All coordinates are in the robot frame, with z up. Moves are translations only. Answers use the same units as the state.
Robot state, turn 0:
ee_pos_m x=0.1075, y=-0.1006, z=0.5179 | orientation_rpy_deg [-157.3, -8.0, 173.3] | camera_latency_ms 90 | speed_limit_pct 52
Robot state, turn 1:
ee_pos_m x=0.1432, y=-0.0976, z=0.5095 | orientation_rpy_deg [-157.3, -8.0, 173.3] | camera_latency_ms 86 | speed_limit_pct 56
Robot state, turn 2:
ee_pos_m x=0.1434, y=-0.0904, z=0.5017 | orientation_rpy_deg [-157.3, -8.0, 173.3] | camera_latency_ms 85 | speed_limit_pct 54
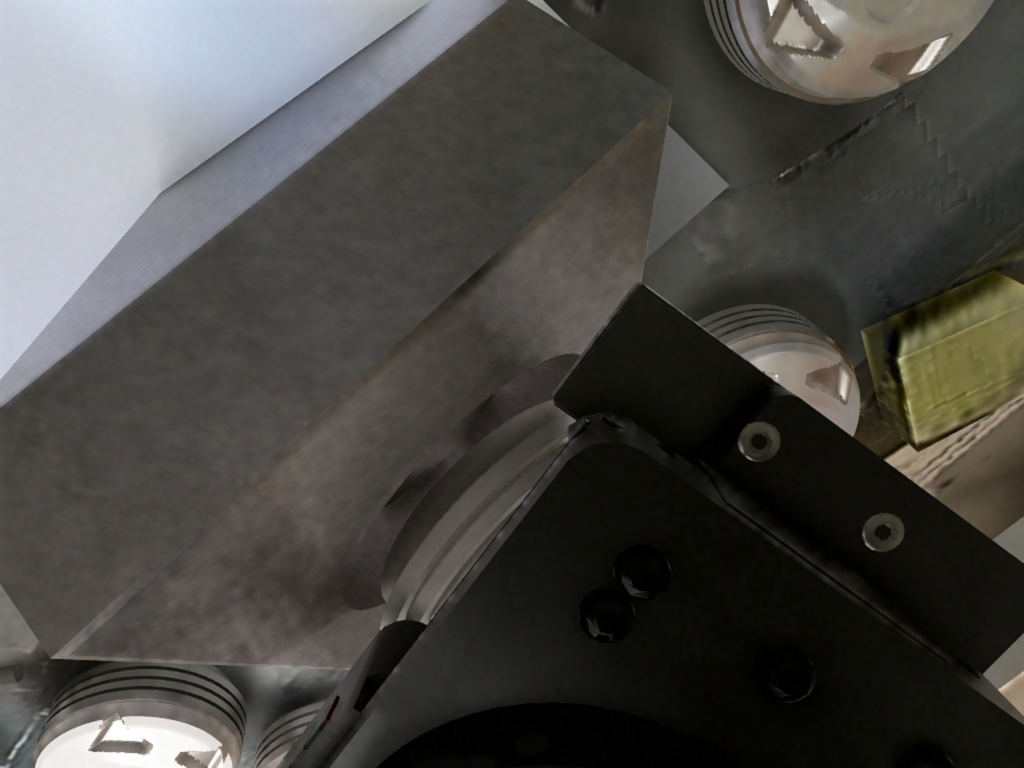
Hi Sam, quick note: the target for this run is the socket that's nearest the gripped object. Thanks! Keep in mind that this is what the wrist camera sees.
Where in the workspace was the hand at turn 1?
x=0.1432, y=-0.0976, z=0.5095

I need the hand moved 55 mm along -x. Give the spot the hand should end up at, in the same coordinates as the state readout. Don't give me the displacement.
x=0.0884, y=-0.0904, z=0.5017

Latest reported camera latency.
85 ms
